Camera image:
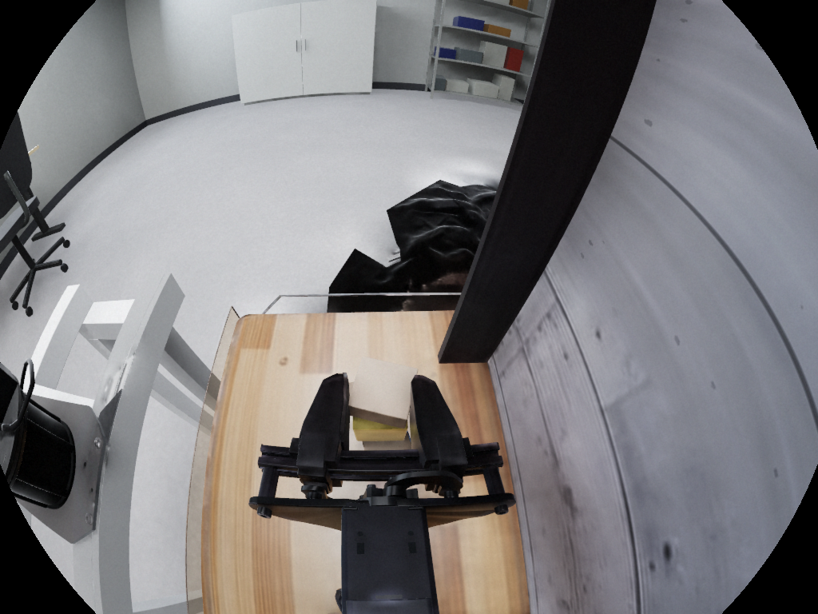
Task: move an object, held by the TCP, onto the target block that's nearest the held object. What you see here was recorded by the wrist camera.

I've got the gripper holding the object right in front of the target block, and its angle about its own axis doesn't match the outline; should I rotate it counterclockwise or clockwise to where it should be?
Rotate it 15° counterclockwise.
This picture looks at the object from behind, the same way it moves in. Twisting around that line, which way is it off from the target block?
Clockwise.
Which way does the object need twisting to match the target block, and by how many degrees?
Counterclockwise, 15°
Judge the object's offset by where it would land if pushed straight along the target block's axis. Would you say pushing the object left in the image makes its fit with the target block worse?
No
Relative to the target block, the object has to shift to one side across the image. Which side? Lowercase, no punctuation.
left
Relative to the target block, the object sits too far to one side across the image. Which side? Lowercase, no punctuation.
right
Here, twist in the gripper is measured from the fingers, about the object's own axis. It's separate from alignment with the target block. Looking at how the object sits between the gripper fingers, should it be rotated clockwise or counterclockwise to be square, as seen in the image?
Counterclockwise
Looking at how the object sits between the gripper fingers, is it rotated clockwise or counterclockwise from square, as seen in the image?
Clockwise
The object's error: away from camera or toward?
Away from the camera.
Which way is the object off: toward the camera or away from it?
Away from the camera, 2.2 mm.
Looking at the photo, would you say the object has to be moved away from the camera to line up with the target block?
No
